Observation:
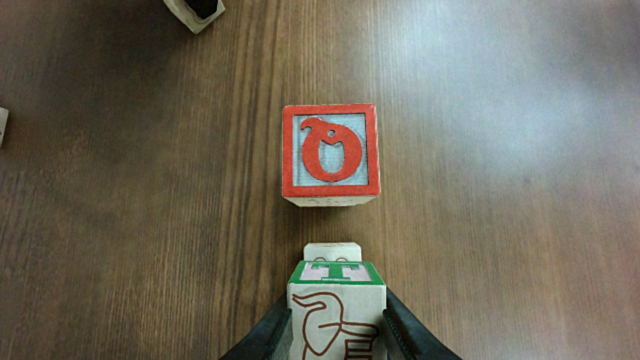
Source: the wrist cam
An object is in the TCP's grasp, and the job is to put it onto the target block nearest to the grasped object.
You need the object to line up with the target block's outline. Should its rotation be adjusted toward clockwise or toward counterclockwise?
It should be adjusted toward counterclockwise.
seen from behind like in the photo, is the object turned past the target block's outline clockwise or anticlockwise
clockwise
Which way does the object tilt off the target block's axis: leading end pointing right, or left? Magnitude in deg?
Right, 1°
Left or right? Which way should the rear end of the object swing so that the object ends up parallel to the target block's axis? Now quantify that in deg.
Right, 1°
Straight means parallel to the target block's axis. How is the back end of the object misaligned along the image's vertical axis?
Tilted down
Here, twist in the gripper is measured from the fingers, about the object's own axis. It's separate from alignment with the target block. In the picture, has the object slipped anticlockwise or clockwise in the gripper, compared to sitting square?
clockwise
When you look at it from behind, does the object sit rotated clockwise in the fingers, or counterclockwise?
clockwise
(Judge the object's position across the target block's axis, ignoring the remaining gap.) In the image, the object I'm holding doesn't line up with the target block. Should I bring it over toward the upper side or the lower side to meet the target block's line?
upper
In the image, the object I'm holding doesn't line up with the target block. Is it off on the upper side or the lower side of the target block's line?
lower
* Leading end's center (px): (335, 298)
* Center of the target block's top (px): (333, 277)
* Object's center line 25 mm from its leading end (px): (336, 328)
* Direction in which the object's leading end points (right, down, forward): [0.05, 0.09, 0.99]
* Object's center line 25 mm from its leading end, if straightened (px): (337, 321)
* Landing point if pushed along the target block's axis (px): (333, 283)
